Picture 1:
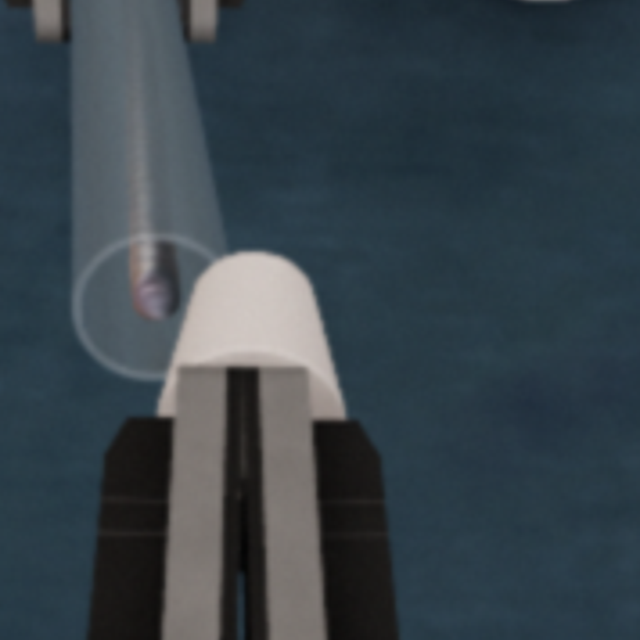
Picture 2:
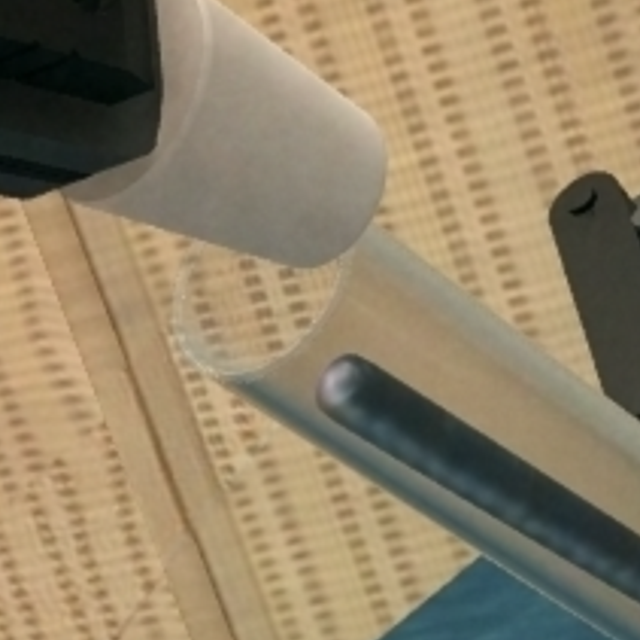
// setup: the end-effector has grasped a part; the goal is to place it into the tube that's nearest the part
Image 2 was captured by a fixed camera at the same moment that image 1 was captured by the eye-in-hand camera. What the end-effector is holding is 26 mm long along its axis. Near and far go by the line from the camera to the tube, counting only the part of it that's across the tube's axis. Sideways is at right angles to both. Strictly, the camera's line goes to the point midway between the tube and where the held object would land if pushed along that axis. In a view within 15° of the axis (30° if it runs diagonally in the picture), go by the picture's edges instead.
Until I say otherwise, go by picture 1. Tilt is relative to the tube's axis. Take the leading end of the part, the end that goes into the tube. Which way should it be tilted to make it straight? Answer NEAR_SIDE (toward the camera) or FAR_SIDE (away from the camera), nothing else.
FAR_SIDE
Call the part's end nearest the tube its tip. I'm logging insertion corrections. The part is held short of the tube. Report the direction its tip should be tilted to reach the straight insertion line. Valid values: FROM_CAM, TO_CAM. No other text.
FROM_CAM
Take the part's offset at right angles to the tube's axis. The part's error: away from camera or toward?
Toward the camera.
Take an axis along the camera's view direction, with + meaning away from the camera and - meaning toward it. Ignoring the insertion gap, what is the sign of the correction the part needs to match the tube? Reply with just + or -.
+
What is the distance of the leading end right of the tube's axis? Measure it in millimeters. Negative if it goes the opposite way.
12.2
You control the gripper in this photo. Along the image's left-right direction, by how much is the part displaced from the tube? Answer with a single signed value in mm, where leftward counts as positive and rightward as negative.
-12.2 mm
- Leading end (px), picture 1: (253, 302)
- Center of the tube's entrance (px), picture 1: (155, 310)
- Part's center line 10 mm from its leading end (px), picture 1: (252, 347)
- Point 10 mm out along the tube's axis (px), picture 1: (160, 348)
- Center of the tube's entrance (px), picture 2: (257, 275)
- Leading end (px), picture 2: (329, 190)
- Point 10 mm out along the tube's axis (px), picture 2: (191, 227)
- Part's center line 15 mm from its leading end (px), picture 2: (210, 131)
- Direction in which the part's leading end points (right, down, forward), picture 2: [0.69, 0.23, 0.69]
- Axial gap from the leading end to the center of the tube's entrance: 5.4 mm
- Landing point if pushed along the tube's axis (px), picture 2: (364, 217)
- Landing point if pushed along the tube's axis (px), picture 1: (248, 283)
